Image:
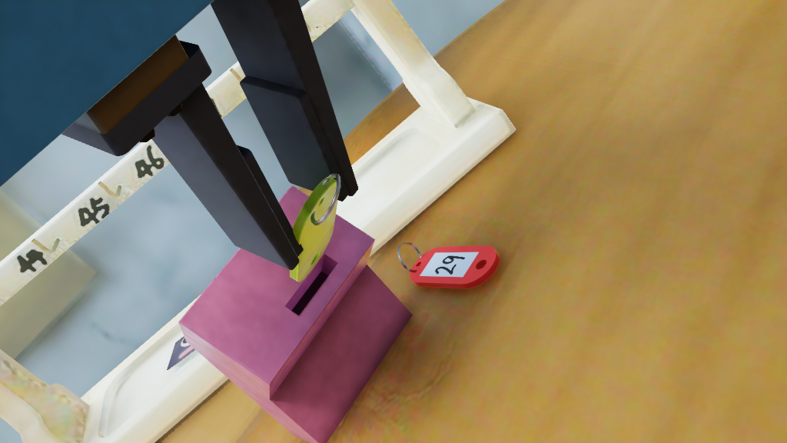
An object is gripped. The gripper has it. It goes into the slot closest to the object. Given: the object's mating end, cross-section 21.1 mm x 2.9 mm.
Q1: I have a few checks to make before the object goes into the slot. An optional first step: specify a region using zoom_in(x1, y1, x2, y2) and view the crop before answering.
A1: zoom_in(180, 170, 430, 420)
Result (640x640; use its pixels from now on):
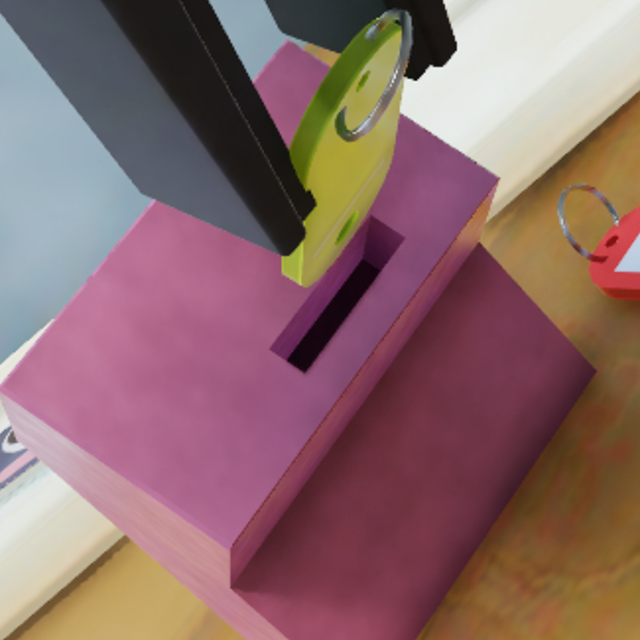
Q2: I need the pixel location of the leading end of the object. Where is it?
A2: x=335, y=242
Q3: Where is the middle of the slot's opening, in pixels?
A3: x=338, y=292
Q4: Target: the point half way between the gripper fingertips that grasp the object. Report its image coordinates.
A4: x=299, y=116
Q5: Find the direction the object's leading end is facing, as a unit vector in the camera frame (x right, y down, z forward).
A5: [-0.14, 0.45, 0.88]
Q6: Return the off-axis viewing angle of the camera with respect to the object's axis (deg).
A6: 23.2°
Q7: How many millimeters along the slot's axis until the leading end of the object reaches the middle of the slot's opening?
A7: 15.1 mm
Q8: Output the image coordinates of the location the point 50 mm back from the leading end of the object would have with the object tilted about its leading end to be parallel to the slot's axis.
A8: x=359, y=73
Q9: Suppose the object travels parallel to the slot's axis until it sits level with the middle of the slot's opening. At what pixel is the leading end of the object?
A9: x=329, y=281
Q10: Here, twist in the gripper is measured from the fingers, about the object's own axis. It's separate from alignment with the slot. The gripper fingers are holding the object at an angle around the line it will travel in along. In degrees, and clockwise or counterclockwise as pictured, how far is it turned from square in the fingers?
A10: 2.8 degrees, counterclockwise
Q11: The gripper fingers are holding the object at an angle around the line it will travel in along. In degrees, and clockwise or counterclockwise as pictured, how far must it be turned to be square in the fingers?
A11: 2.8 degrees, clockwise
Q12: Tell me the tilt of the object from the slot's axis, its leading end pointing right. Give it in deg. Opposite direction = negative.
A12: 1.0
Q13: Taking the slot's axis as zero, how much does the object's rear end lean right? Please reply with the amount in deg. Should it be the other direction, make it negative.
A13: -1.0
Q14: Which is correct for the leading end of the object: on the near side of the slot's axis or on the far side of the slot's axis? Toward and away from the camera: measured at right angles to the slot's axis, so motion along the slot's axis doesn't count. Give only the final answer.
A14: Far side
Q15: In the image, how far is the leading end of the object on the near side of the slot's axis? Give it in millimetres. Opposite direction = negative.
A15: -1.4
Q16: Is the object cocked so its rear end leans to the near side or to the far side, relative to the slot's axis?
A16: Far side
